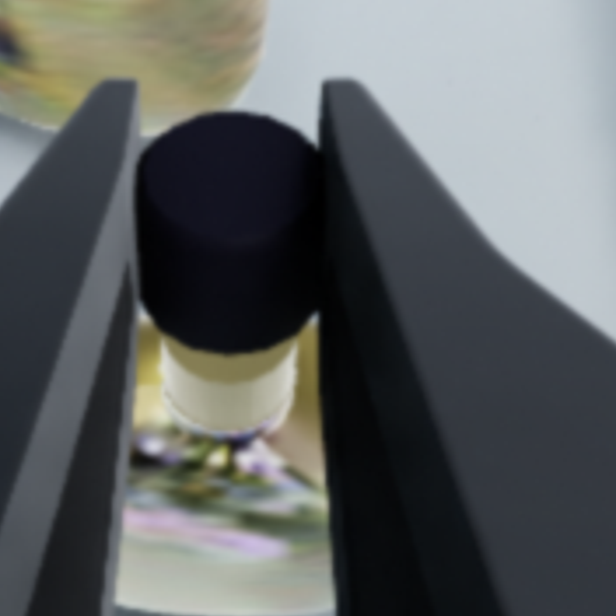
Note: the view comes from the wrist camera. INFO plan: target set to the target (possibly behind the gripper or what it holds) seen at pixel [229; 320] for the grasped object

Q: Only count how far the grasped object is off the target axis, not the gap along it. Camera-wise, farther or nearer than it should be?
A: Farther
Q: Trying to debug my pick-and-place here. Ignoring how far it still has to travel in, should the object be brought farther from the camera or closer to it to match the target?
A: Closer
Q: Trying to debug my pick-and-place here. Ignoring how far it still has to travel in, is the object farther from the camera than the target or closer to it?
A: Farther
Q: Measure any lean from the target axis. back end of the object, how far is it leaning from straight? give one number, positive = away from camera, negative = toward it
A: +13°
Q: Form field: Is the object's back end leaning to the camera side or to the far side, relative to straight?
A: The back end leans 13° to the far side.
